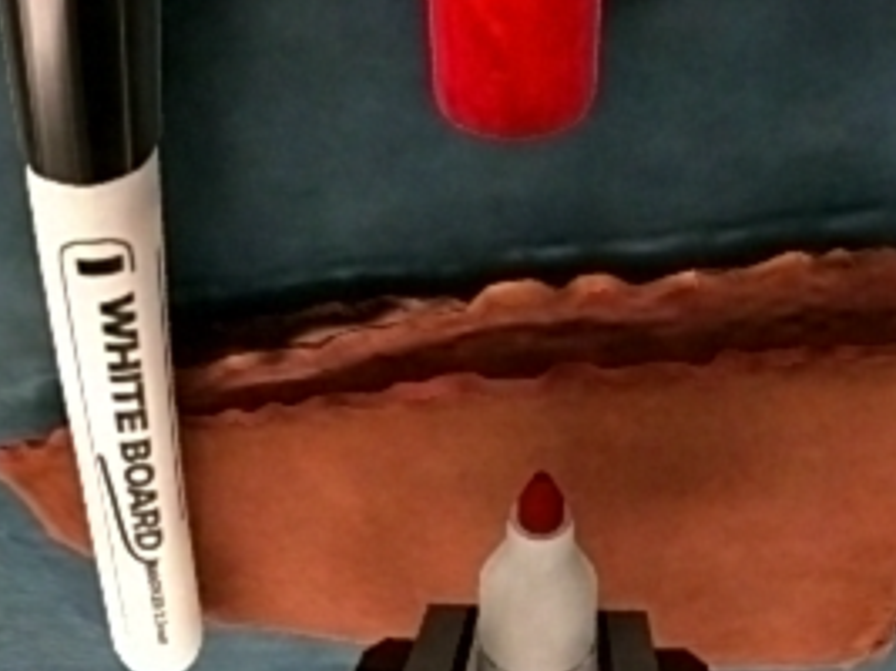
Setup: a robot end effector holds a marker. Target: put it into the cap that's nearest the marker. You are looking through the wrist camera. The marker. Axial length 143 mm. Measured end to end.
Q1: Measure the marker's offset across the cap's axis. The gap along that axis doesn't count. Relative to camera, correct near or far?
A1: Far

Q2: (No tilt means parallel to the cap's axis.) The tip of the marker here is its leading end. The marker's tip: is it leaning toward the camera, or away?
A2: away

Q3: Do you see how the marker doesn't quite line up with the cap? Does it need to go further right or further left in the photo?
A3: It needs to go further left.

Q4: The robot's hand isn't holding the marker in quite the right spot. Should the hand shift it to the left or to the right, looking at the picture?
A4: It should shift it to the left.
